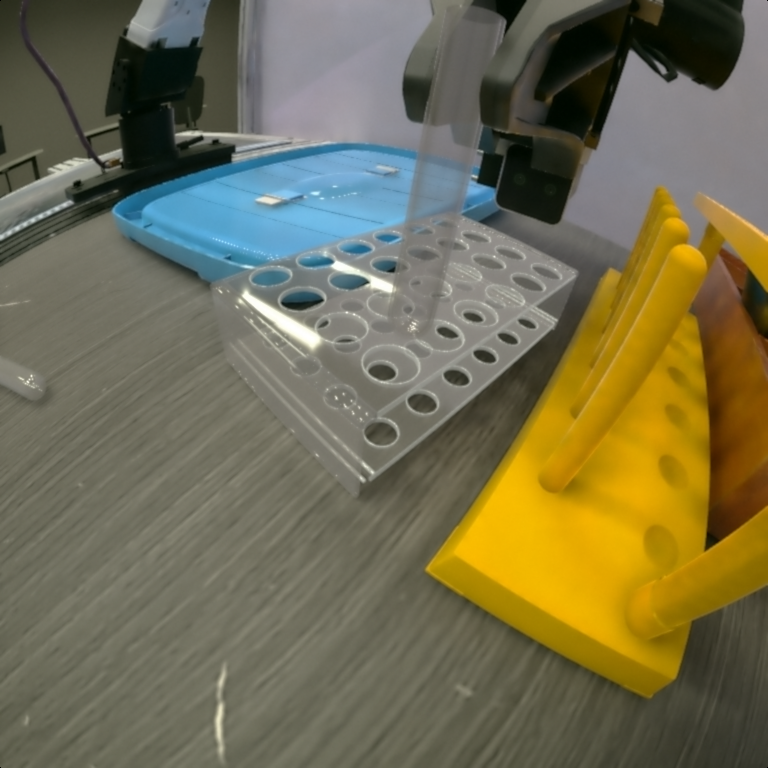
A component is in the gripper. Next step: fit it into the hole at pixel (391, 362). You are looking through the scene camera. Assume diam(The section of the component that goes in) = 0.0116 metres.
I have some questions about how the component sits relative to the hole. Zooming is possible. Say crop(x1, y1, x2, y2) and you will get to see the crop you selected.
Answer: crop(310, 130, 580, 400)
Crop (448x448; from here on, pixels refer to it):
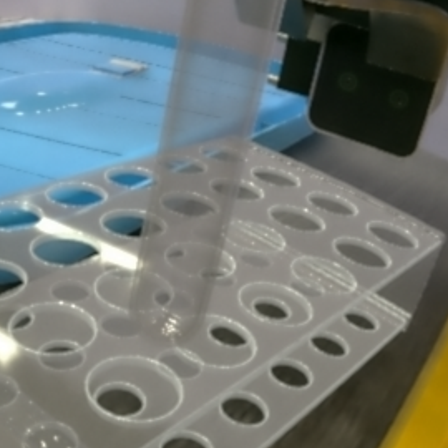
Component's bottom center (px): (160, 341)
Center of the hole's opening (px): (134, 386)
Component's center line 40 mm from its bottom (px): (217, 83)
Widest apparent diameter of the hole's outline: 93 px
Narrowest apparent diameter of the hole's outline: 61 px
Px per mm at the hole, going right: 6.8
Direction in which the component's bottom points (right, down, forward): [-0.15, 0.76, 0.63]
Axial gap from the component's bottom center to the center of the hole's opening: 2 mm
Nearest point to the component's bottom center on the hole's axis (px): (136, 374)
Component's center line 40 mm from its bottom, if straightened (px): (202, 86)
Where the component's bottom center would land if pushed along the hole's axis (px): (158, 352)
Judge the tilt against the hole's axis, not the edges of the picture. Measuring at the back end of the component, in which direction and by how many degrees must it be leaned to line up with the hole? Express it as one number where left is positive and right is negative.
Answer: +3°
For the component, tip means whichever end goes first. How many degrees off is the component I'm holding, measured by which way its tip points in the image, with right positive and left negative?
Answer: -3°
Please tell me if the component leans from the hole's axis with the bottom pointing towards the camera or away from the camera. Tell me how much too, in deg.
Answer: Towards, 5°
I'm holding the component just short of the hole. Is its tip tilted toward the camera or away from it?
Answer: Toward the camera.
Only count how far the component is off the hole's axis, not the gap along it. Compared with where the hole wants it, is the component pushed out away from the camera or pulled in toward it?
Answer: Pushed out
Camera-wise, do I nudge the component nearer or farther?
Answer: nearer
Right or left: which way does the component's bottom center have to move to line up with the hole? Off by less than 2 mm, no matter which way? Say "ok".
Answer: Left
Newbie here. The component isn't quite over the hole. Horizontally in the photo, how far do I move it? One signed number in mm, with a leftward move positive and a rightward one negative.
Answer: +3 mm
